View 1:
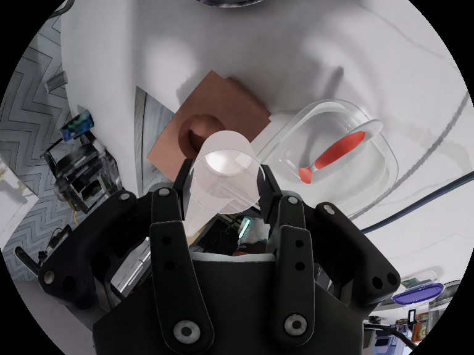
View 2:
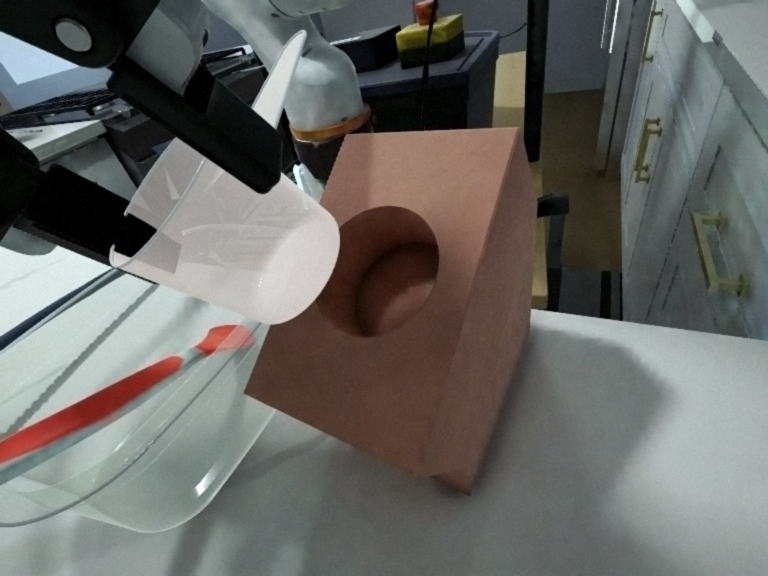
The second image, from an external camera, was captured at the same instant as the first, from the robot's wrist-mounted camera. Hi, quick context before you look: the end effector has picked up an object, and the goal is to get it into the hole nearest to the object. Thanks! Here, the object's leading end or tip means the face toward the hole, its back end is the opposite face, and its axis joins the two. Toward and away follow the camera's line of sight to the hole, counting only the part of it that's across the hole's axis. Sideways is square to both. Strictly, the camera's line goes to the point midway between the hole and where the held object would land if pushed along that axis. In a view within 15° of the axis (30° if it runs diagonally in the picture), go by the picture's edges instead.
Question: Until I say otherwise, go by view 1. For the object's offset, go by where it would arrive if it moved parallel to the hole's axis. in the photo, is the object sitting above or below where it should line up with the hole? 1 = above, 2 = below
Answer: 2
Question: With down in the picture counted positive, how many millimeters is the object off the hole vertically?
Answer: 12.4 mm
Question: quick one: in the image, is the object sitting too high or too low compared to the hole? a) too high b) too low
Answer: b
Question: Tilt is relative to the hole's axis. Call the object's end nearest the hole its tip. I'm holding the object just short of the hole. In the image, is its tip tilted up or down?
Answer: Up
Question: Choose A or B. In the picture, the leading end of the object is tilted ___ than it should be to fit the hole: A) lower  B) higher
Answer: B
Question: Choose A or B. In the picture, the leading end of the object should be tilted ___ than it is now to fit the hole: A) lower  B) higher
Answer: A
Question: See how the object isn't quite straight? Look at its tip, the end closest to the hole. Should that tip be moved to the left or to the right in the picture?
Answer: Right
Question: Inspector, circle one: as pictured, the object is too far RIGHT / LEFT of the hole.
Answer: Right
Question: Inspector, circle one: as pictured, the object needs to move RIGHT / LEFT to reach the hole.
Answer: Left
